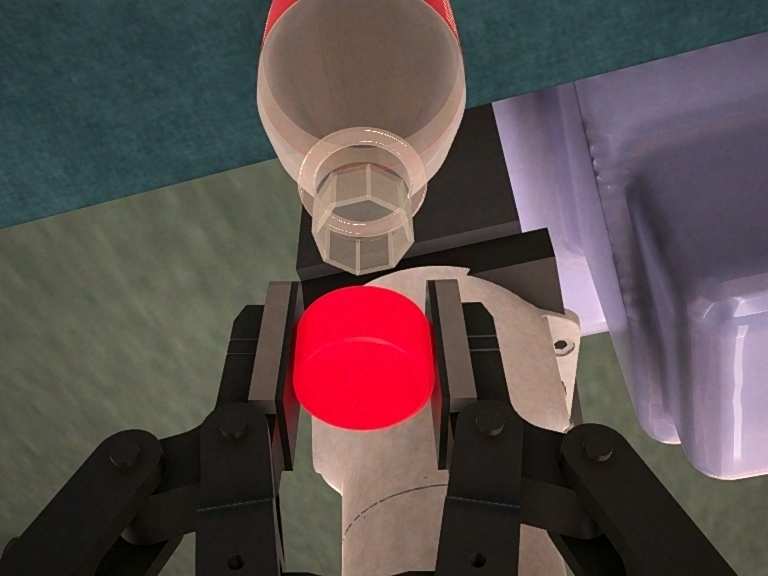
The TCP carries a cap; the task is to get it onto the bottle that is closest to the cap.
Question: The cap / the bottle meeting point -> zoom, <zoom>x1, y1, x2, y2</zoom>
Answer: <zoom>200, 110, 560, 470</zoom>
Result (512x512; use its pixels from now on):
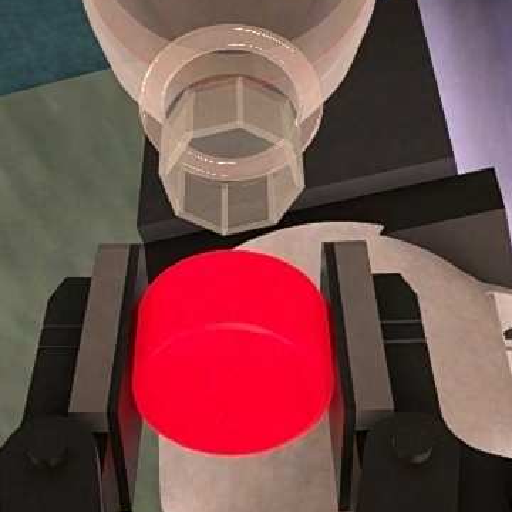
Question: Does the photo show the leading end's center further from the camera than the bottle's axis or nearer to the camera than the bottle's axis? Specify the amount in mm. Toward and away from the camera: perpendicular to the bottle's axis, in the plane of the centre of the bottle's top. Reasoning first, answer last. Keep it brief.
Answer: Leading end at x=232, y=316, bottle at x=232, y=180
Gap along the axis ≈ 22.4 mm
Pushed straight on, it lands at x=232, y=223
Its miss has a component of 43.4 px further from the camera
Scale that way ≈ 4.66 px/mm
Offset = 43.4 / 4.66 = 9.3 mm
Answer: further, 9.3 mm
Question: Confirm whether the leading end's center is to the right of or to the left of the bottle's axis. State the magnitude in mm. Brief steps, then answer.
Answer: Leading end at x=232, y=316, bottle at x=232, y=180
Gap along the axis ≈ 22.4 mm
Pushed straight on, it lands at x=232, y=223
Its miss has a component of 1.1 px to the right
Scale that way ≈ 5.97 px/mm
Offset = 1.1 / 5.97 = 0.2 mm
Answer: right, 0.2 mm
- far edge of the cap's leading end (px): x=232, y=380
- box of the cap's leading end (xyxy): [138, 244, 326, 380]
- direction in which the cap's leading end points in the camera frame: [-0.02, -0.66, 0.75]
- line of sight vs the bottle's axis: 38°
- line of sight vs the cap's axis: 44°
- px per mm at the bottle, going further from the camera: 4.8
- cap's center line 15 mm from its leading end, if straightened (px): x=232, y=388
